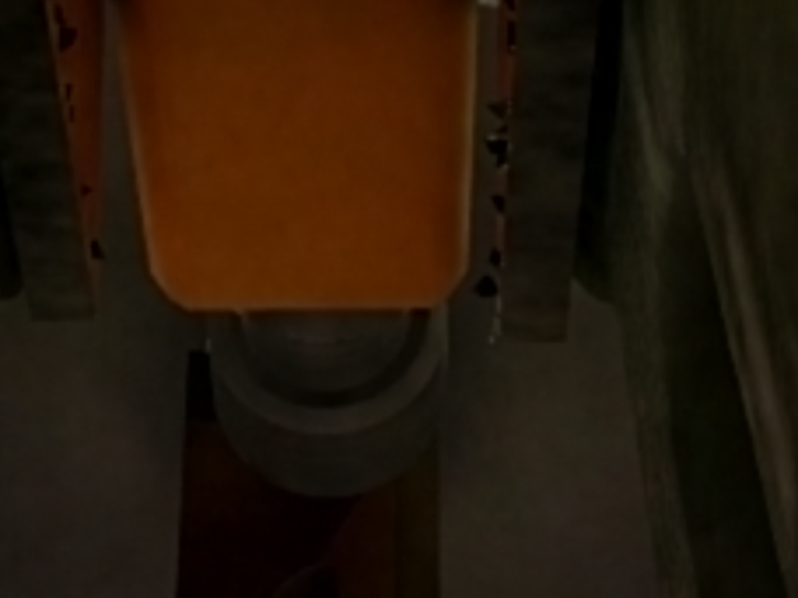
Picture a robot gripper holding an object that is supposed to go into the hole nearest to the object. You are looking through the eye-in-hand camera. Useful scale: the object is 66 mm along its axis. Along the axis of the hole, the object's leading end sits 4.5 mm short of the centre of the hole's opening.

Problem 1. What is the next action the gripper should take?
Tilt the object's tail end 15 deg right, pivoting on its leading end. Shift the object 1.7 mm down in the image. Then push it straight in.
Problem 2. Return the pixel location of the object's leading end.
(329, 391)
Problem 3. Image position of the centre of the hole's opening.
(311, 490)
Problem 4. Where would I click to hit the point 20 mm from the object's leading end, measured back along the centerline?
(318, 124)
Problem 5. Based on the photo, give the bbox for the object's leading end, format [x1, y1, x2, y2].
[214, 283, 444, 503]
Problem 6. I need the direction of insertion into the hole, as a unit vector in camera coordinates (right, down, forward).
[-0.25, 0.61, 0.76]
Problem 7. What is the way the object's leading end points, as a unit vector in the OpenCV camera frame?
[0.01, 0.60, 0.80]
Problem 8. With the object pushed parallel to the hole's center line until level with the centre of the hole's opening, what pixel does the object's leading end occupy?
(298, 443)
